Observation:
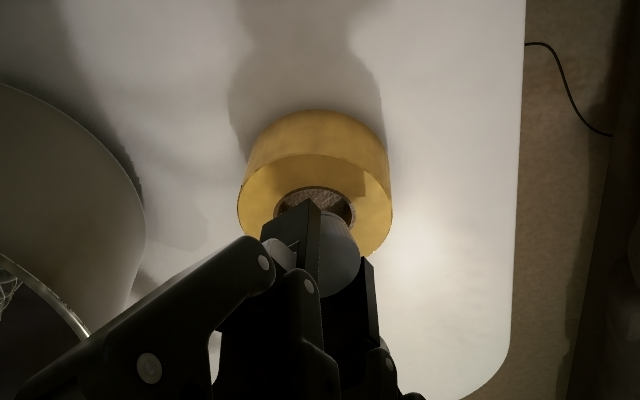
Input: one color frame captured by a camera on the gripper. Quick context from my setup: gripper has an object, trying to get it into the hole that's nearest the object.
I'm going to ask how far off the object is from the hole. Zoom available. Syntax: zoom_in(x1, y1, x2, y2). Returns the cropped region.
zoom_in(240, 150, 410, 320)
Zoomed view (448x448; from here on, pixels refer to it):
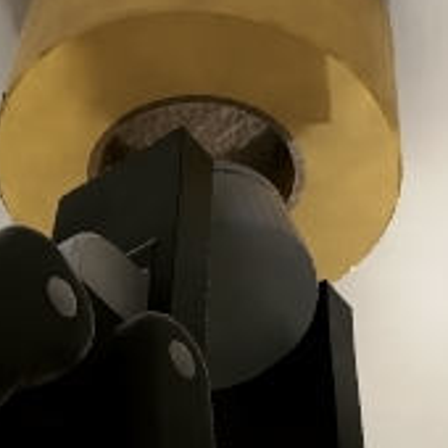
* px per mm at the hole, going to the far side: 5.0
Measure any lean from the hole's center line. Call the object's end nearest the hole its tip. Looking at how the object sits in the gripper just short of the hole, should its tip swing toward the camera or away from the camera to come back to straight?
Its tip should swing 13° toward the camera.
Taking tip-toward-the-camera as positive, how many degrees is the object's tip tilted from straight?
-13 degrees
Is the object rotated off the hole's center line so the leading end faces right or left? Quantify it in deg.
left, 14 deg
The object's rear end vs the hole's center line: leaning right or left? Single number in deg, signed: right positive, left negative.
14
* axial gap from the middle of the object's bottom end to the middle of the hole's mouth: 16.0 mm
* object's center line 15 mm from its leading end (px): (212, 306)
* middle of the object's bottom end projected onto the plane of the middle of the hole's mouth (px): (198, 173)
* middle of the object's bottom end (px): (191, 247)
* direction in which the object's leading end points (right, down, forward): [-0.20, -0.45, 0.87]
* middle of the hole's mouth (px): (195, 177)
